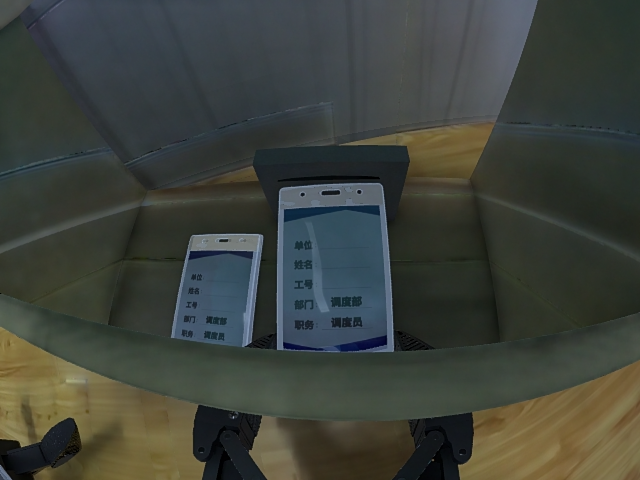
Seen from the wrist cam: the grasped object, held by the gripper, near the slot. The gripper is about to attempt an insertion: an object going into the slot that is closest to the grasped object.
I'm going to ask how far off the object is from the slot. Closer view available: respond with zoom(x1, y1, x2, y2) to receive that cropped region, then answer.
zoom(240, 140, 480, 380)
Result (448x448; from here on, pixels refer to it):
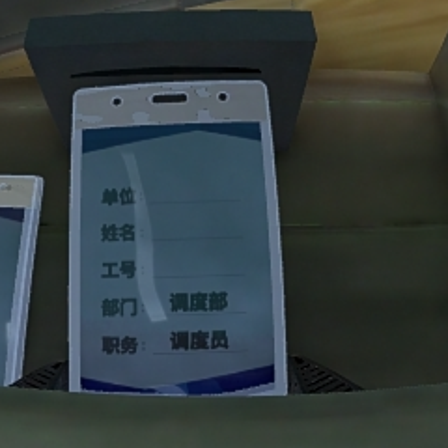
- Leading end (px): (169, 83)
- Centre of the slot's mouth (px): (164, 70)
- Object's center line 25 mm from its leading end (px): (171, 144)
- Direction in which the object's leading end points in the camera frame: [-0.02, -0.96, 0.27]
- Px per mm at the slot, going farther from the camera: 1.6
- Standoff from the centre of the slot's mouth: 6.4 mm
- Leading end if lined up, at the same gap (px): (164, 83)
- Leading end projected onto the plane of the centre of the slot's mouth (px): (169, 70)
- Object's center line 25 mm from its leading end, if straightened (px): (168, 138)
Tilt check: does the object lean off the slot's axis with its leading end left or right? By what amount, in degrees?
3° left
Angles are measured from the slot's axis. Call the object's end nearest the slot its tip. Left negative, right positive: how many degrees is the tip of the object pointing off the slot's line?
-3°
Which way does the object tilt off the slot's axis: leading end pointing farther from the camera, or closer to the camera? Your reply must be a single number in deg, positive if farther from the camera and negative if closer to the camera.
-11
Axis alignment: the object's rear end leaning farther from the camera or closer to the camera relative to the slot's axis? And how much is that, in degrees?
11° farther
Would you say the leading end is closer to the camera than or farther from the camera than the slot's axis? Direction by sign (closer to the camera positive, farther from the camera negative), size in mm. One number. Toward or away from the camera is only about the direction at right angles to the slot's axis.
+0.3
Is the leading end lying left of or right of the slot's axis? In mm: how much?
2.0 mm right
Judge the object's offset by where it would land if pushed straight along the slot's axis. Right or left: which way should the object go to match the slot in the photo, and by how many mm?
Left, 2.0 mm
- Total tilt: 11°
